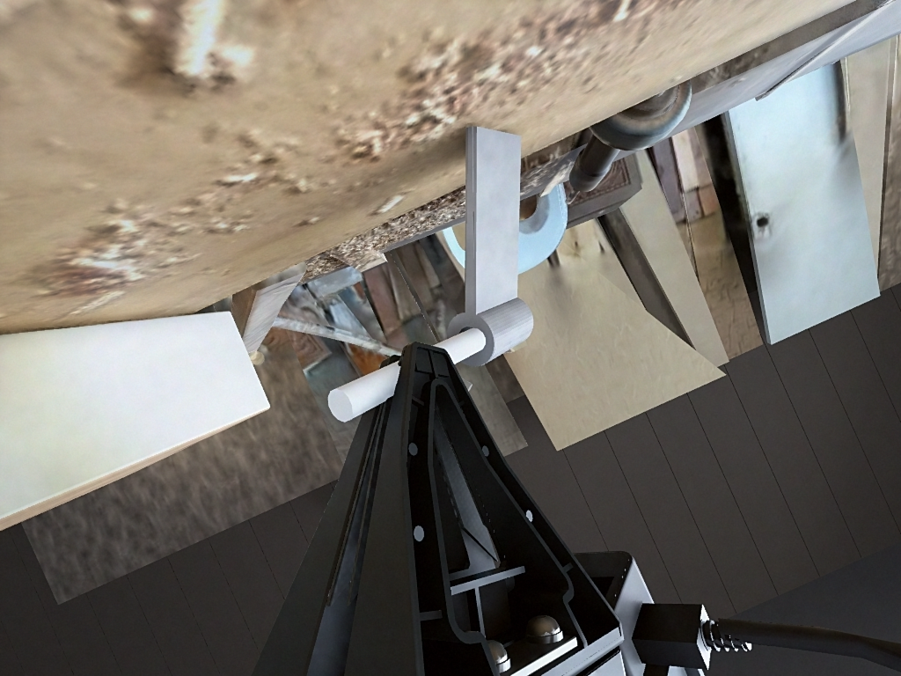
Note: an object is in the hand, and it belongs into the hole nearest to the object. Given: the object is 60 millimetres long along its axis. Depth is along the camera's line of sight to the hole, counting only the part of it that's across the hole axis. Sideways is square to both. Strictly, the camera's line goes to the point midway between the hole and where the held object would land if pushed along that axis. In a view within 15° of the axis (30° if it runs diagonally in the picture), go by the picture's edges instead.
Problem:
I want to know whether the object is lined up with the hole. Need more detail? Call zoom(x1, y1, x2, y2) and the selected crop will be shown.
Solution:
zoom(430, 290, 530, 390)
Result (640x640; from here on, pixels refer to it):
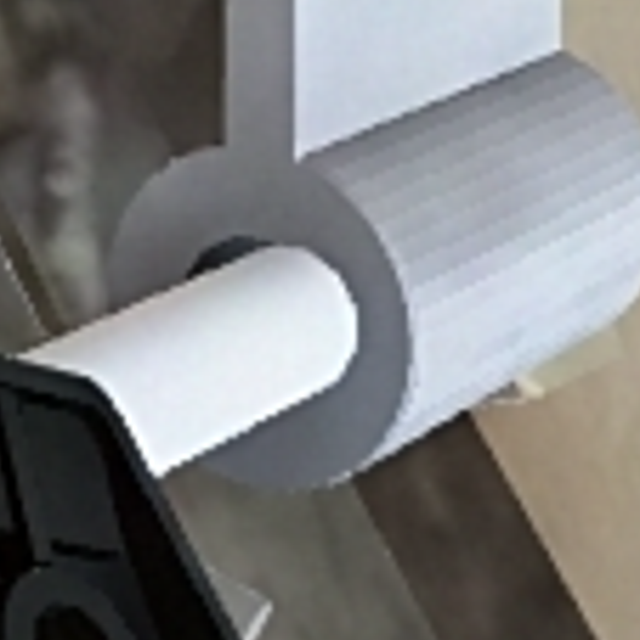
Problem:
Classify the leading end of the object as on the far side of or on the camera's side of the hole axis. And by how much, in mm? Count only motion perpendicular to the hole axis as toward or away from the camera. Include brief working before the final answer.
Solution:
Leading end at [289, 319], hole at [254, 320]
Gap along the axis ≈ 2.7 mm
Pushed straight in, it lands at [316, 305]
Its miss has a component of 62.5 px towards the camera
Scale that way ≈ 15.43 px/mm
Offset = 62.5 / 15.43 = 4.1 mm
Answer: Camera's side, 4.1 mm
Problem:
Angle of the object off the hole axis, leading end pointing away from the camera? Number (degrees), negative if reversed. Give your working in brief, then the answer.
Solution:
If it were straight, the object would be seen about 36° from end-on
It's seen about 34° from end-on
Its rear end leans 36 - 34 = 2° towards the camera, so its leading end points away from the camera
Answer: 2
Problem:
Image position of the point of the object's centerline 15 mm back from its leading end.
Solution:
[128, 396]
